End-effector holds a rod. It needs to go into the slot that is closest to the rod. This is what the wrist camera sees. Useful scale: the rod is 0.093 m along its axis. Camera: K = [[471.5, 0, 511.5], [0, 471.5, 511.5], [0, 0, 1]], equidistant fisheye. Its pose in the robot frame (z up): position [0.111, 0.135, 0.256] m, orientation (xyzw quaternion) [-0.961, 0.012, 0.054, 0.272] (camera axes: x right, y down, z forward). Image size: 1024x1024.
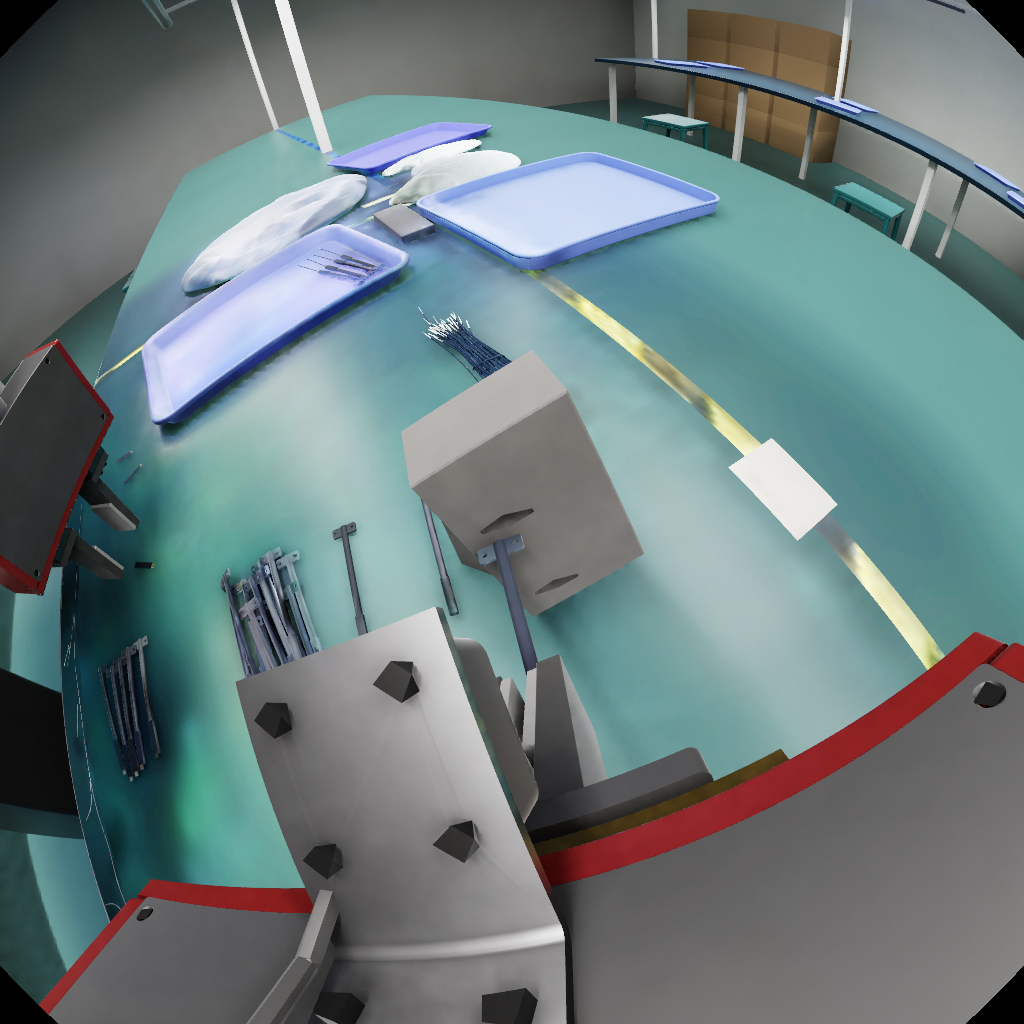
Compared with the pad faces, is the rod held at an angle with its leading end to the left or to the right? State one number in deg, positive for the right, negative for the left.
0.0
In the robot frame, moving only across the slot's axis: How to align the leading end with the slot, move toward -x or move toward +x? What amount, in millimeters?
+x, 4.6 mm
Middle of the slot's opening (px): (506, 520)
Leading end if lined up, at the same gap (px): (508, 524)
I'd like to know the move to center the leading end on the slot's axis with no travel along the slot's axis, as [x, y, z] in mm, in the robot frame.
[4.6, 3.5, 7.0]
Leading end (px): (498, 542)
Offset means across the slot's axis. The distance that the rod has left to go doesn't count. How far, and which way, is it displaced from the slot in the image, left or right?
5.8 mm left
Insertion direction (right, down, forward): [-0.27, -0.63, 0.73]
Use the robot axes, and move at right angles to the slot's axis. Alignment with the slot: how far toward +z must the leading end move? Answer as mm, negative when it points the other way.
7.0
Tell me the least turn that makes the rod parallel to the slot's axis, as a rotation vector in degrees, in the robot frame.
[-1, 1, 4]
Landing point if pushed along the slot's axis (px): (496, 538)
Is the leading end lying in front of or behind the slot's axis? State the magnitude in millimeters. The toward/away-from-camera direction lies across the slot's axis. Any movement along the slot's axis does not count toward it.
Behind, 6.9 mm
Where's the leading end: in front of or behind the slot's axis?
Behind
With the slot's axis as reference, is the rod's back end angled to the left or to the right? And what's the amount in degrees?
Left, 3.9°
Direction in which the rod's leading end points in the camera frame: [-0.21, -0.66, 0.73]
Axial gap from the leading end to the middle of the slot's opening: 2.4 mm
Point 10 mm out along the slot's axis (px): (513, 538)
